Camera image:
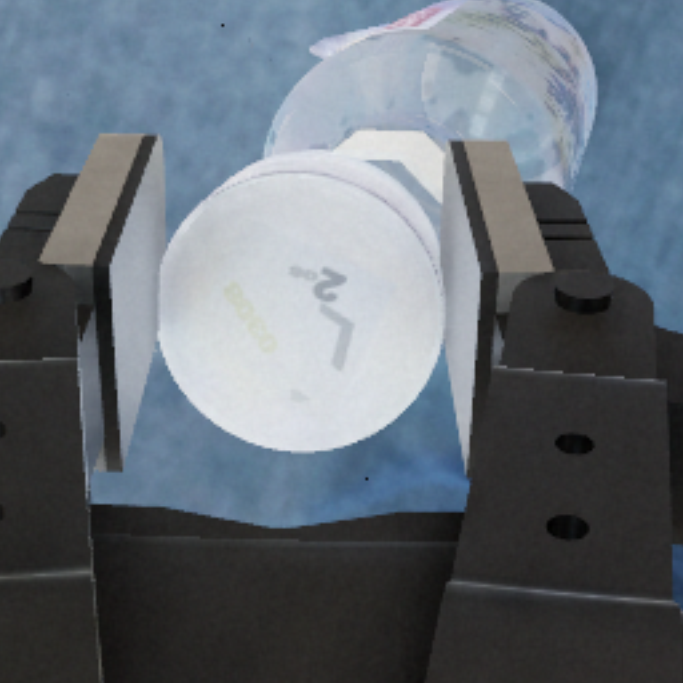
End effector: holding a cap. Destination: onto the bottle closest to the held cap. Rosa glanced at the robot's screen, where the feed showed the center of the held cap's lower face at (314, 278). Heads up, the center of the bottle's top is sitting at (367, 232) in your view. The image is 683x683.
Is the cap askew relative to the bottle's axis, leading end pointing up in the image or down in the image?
Down
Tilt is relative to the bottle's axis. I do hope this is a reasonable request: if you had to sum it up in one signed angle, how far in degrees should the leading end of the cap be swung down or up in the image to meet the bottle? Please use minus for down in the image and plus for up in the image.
+4°
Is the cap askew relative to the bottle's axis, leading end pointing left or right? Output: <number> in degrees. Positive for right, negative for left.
-9
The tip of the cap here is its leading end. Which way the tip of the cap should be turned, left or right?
It should be turned to the right.
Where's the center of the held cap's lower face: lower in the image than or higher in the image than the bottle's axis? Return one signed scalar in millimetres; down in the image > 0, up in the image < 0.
-2.6
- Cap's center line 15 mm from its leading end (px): (302, 303)
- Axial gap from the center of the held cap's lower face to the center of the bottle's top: 36.9 mm
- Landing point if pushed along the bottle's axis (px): (373, 216)
